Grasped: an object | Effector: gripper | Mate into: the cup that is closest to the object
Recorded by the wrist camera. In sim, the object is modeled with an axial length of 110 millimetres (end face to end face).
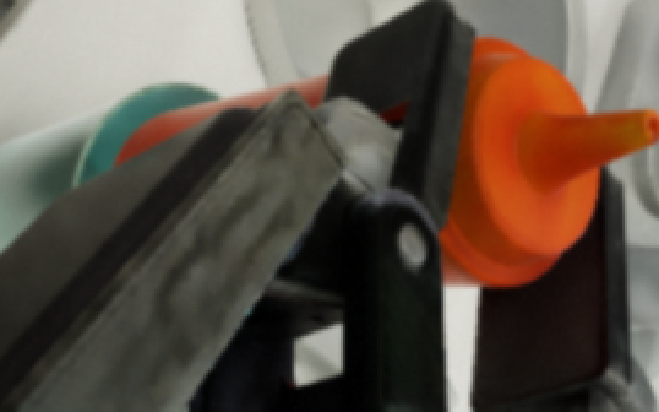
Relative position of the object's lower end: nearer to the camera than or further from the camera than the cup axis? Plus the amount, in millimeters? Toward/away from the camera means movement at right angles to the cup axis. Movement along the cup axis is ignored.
2 mm nearer
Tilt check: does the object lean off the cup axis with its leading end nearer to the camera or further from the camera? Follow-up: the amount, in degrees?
0.8° nearer
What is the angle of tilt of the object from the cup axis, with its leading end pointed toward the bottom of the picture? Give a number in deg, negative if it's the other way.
0.7
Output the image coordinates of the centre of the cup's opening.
[180, 200]
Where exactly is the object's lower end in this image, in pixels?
[182, 197]
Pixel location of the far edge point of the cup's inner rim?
[271, 190]
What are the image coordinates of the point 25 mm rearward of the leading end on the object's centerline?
[257, 188]
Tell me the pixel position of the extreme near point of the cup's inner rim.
[76, 210]
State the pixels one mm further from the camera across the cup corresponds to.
4.3
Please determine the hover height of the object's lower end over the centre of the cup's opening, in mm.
4
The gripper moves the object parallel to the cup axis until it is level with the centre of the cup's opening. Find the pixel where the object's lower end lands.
[171, 198]
